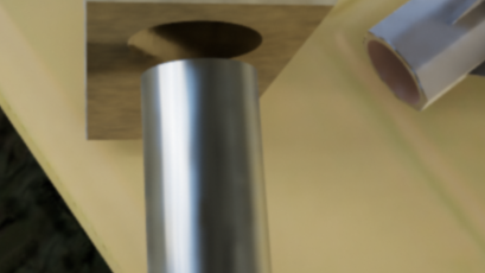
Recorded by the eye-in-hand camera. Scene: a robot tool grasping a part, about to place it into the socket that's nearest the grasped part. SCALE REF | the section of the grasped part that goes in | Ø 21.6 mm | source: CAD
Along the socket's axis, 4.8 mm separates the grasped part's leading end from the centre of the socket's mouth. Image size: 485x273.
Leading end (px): (198, 73)
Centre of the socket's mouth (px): (195, 43)
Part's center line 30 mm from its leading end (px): (208, 238)
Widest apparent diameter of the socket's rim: 135 px
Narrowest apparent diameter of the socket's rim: 42 px
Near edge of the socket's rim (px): (194, 20)
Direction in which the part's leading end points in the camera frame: [-0.07, -0.96, 0.27]
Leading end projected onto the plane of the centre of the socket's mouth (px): (198, 49)
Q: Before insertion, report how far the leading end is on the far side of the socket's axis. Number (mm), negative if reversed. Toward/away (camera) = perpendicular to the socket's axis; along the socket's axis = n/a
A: 3.7
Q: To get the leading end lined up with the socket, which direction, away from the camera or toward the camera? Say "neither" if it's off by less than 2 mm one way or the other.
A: Toward
